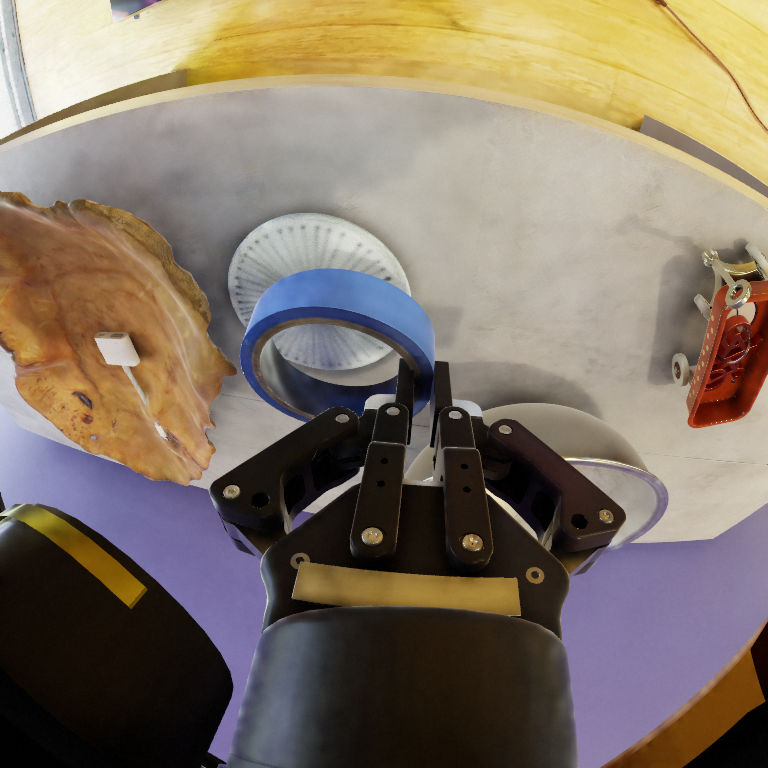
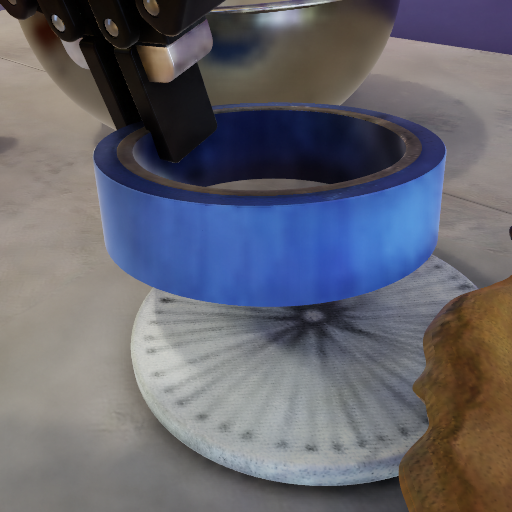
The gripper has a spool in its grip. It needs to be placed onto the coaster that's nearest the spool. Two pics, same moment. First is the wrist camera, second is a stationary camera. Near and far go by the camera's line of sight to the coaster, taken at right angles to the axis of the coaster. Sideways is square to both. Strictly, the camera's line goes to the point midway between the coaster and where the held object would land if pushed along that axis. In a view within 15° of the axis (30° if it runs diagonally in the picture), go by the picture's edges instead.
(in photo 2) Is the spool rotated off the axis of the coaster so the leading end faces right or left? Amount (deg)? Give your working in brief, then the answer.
Leading end at (270, 222)
20 mm back along its center line: (269, 155)
If it were straight, that would be at (268, 158)
The difference has a component of 1.1 px right
At about 3.64 px/mm, that's 1.1 / 3.64 = 0.3 mm
Its back end leans asin(0.3 / 20) = 1° that way, so its leading end points left
Answer: Left, 1°
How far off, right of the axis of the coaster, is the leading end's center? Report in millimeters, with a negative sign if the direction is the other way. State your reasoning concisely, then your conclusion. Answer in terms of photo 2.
Leading end at (270, 222), coaster at (313, 316)
Gap along the axis ≈ 21.8 mm
Pushed straight on, it lands at (271, 283)
Its miss has a component of 41.3 px left
Scale that way ≈ 3.35 px/mm
Offset = 41.3 / 3.35 = 12.3 mm
Answer: -12.3
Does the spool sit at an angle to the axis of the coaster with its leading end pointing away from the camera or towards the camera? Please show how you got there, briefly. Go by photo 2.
If it were straight, the spool would be seen about 61° from end-on
It's seen about 66° from end-on
Its back end leans 66 - 61 = 5° away from the camera, so its leading end points towards the camera
Answer: Towards
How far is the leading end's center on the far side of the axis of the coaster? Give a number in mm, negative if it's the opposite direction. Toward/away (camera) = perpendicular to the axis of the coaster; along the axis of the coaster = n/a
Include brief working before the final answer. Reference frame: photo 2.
Photo 2: leading end at (270, 222), coaster at (313, 316)
Photo 1: leading end at (341, 342), coaster at (314, 304)
Let g be the gap along the axis, d the offset away from photo 2's camera, and s the offset to the right in photo 2
s ≈ -12.3 mm
In photo 2 it looks 26.9 mm out along the axis: 0.78 g + 0.62 d + 0.03 s = 26.9
In photo 1 it looks 20.3 mm across the axis (right is positive): 0.88 d - 0.47 s = 20.3
Solving: g = 21.8 mm, d = 16.5 mm
Answer: 16.5
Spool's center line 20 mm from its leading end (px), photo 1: (335, 374)
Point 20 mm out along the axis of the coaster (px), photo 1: (304, 328)
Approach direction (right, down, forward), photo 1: [0.14, -0.75, 0.65]
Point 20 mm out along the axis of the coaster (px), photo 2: (314, 257)
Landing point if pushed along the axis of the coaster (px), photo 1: (350, 315)
